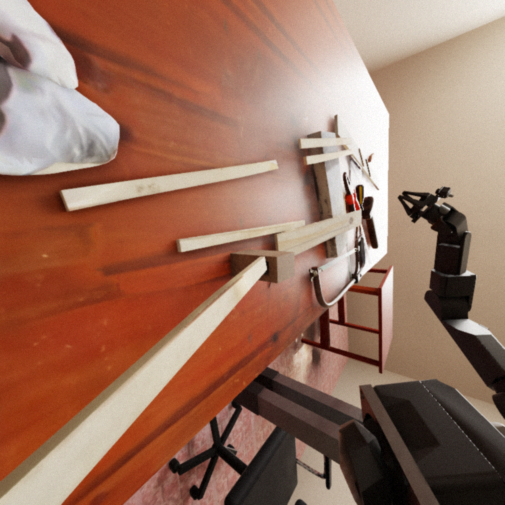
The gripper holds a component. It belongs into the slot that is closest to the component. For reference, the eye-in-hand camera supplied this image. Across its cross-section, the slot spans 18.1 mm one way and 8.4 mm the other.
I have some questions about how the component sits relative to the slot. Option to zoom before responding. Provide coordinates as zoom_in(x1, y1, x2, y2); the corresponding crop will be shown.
zoom_in(210, 220, 310, 320)
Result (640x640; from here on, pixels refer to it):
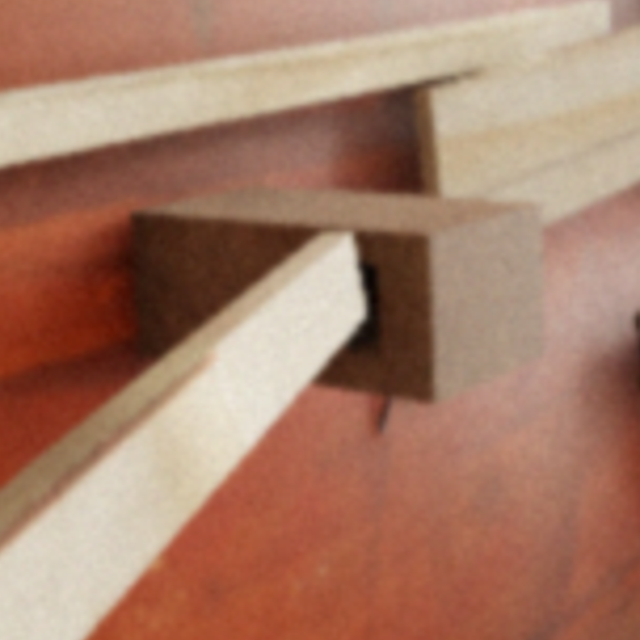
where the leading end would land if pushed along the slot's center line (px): [391, 259]

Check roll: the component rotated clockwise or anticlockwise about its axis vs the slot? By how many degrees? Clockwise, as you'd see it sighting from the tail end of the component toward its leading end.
anticlockwise, 3°
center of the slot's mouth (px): [360, 308]
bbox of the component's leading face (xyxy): [320, 229, 368, 317]
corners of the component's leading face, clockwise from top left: [320, 231], [354, 229], [368, 316], [335, 317]
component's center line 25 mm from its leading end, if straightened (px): [255, 300]

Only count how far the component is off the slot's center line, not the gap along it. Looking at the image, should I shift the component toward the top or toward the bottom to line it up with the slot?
Shift it toward the bottom of the image.

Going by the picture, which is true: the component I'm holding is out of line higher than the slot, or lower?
higher
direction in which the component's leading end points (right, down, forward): [0.37, -0.28, 0.89]
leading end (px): [344, 273]

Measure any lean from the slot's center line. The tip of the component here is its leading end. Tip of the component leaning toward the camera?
No

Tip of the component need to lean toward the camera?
Yes
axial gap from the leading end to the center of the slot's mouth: 15.0 mm
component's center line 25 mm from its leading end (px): [295, 323]

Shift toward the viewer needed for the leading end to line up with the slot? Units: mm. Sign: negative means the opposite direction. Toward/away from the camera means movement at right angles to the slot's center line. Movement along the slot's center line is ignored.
-10.5

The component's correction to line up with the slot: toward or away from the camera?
Away
